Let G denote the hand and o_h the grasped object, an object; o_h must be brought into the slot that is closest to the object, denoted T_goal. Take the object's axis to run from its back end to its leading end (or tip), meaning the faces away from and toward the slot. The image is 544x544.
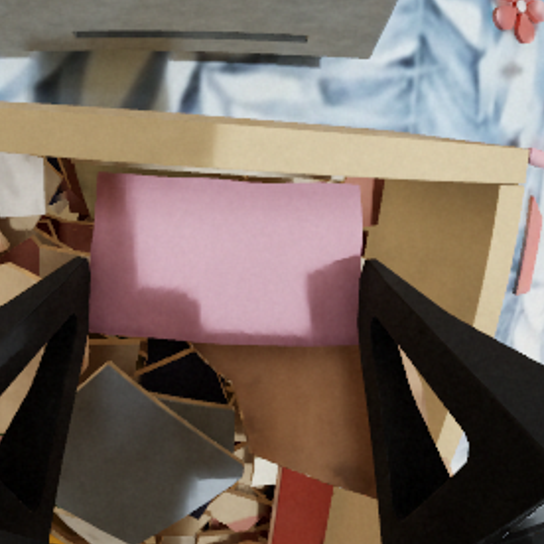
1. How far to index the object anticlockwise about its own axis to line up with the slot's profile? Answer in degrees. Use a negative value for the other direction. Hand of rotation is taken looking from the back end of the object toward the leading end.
1

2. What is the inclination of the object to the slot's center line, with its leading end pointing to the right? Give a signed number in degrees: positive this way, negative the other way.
-1

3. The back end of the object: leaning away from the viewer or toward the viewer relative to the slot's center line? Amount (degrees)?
9 degrees away
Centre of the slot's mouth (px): [186, 34]
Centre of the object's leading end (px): [228, 178]
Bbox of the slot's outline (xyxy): [71, 31, 308, 43]
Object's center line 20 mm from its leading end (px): [225, 257]
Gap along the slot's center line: 42.2 mm
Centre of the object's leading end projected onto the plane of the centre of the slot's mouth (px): [235, 40]
